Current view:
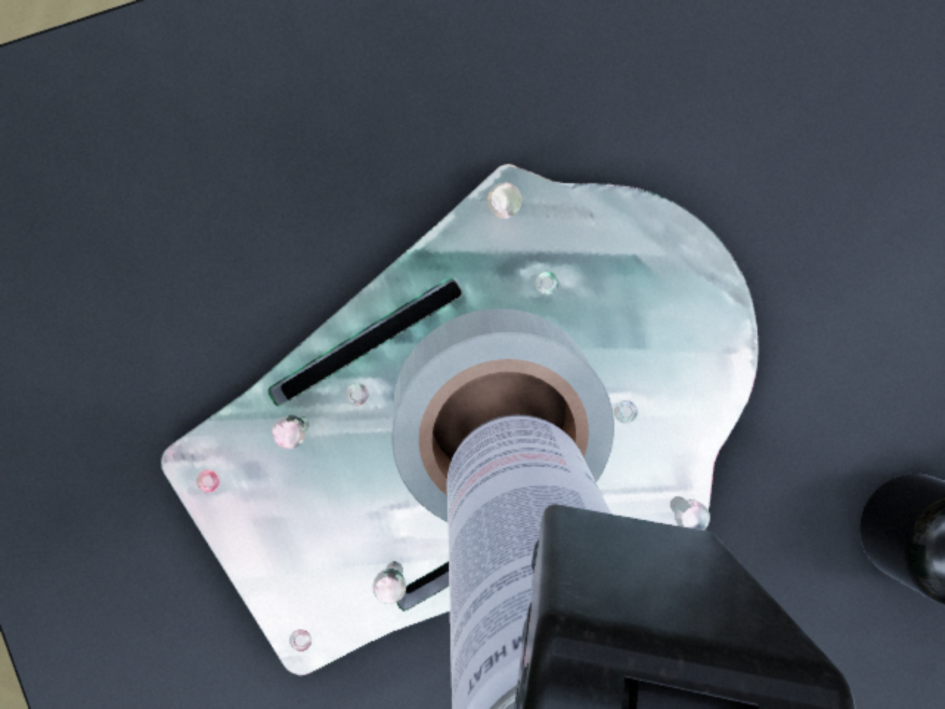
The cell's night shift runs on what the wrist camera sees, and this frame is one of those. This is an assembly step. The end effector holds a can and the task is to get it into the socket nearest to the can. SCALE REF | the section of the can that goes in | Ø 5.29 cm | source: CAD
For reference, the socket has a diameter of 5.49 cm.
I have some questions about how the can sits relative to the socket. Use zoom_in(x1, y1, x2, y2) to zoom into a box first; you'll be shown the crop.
zoom_in(240, 340, 590, 690)
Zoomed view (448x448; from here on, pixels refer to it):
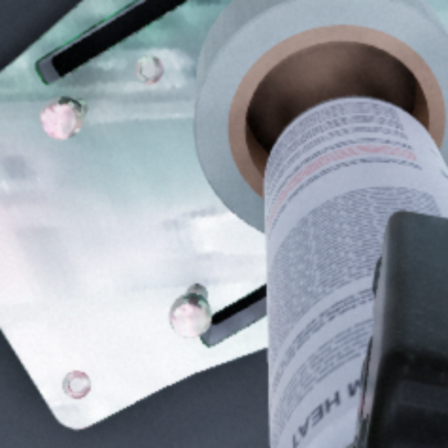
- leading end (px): (352, 177)
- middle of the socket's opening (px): (337, 127)
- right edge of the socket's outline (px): (427, 103)
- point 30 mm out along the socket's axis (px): (350, 178)
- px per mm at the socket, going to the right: 3.4
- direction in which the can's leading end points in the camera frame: [-0.04, -0.24, 0.97]
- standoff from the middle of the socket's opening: 3.4 mm
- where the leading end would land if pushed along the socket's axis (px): (350, 171)
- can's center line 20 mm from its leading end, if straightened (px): (362, 213)
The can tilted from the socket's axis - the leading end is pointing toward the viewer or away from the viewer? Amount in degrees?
7° away
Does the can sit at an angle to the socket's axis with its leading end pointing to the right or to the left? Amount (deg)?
0°
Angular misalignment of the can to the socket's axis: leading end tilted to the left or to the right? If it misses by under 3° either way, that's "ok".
ok
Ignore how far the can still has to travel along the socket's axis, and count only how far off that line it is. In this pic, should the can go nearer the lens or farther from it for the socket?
Nearer
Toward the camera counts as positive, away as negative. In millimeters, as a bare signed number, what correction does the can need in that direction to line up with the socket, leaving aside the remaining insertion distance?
15.7
